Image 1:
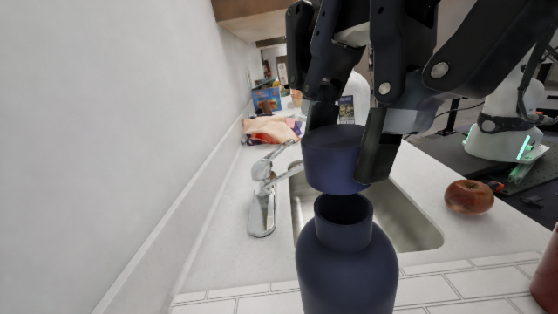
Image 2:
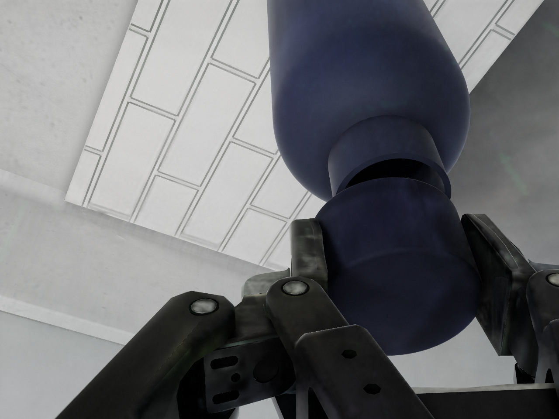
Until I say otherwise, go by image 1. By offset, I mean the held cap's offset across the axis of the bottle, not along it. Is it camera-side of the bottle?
No.

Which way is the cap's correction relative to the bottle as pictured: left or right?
Right
